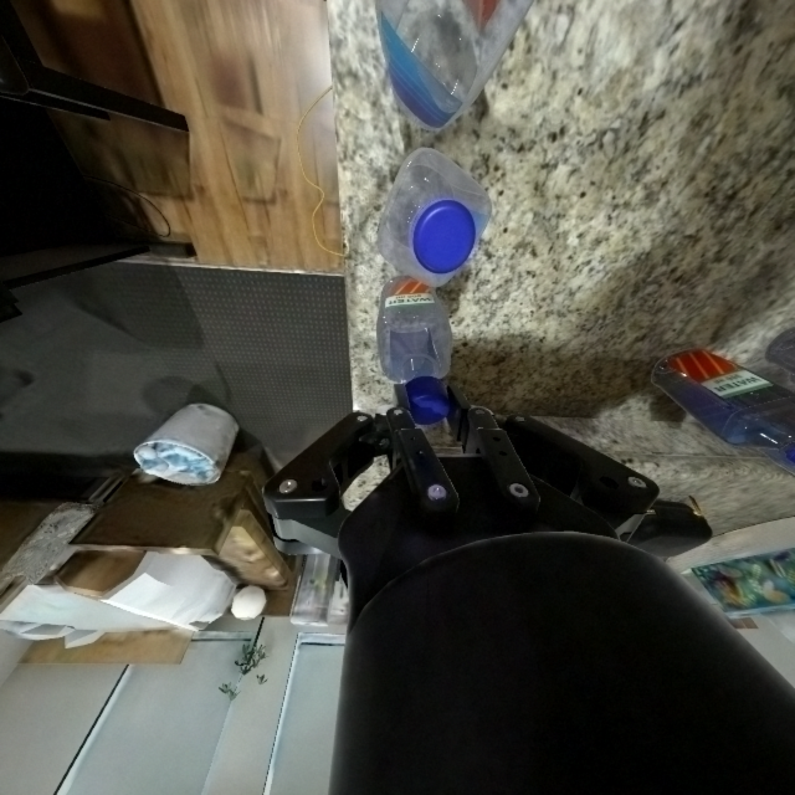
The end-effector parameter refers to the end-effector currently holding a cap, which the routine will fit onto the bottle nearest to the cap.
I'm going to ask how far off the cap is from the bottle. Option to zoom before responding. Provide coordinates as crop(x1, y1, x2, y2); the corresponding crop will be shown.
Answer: crop(350, 330, 480, 460)
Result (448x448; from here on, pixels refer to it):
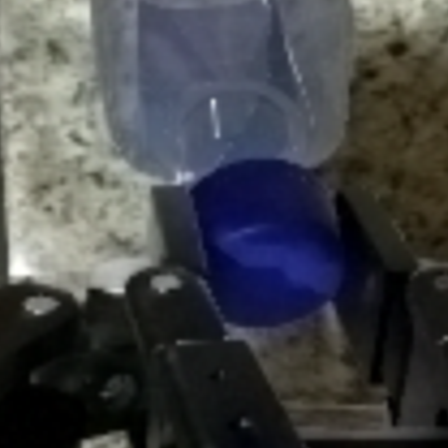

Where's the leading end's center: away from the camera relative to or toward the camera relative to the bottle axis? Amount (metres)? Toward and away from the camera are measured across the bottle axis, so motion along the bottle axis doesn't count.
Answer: 0.0000 m

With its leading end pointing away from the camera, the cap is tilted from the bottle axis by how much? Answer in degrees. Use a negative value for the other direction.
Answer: -4

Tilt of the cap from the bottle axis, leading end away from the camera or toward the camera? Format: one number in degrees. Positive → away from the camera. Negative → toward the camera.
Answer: -4

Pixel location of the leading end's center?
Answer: [255, 216]

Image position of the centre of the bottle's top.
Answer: [240, 182]

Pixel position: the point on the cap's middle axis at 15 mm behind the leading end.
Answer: [264, 271]

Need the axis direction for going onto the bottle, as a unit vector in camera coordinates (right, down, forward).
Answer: [-0.01, -0.65, 0.76]

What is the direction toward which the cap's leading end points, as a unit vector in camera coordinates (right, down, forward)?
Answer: [-0.04, -0.69, 0.72]

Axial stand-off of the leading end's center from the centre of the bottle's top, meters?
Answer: 0.0118 m

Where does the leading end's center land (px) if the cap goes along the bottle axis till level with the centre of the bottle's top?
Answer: [250, 181]
